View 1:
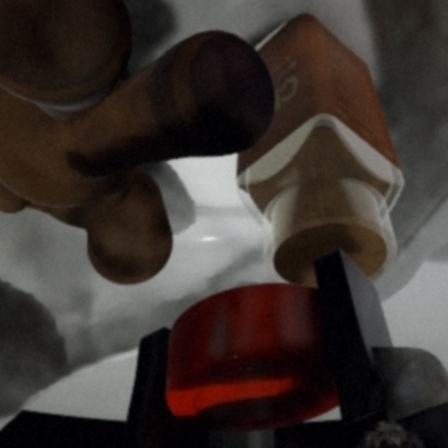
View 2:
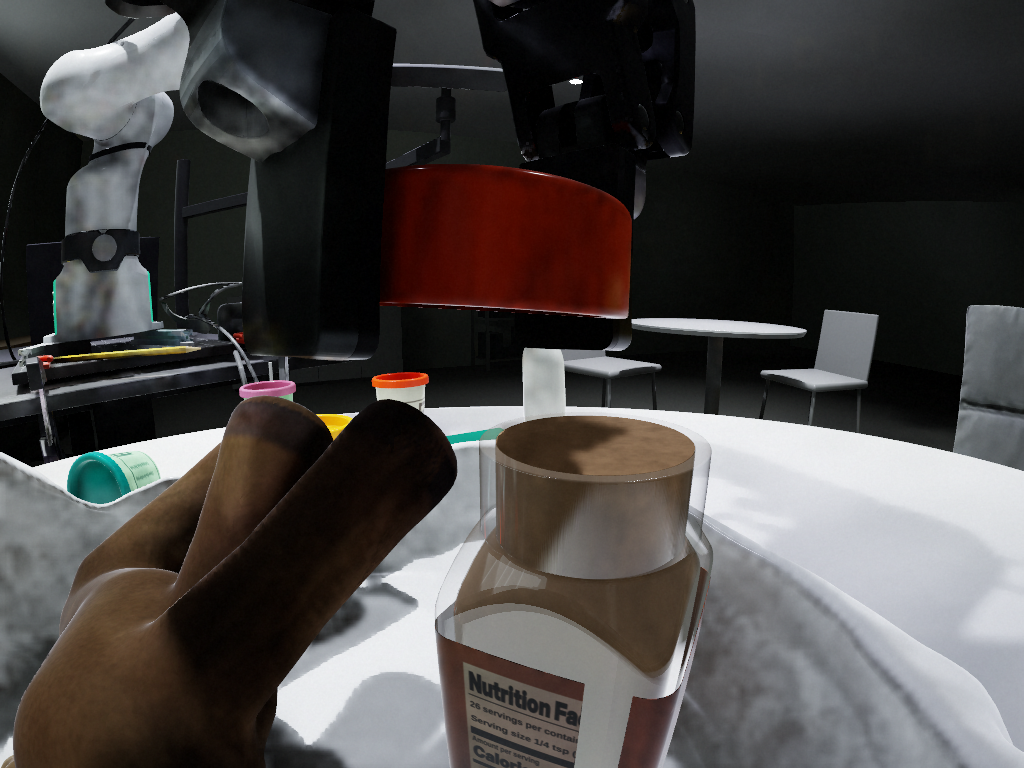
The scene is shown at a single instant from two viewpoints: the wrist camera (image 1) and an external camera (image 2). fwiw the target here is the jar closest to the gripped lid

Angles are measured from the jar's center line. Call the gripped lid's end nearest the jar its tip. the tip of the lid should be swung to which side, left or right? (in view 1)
right
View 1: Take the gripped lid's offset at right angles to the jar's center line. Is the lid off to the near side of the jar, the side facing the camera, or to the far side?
near
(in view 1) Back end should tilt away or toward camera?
away
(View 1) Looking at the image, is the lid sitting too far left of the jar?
Yes
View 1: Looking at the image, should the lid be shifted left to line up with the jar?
No
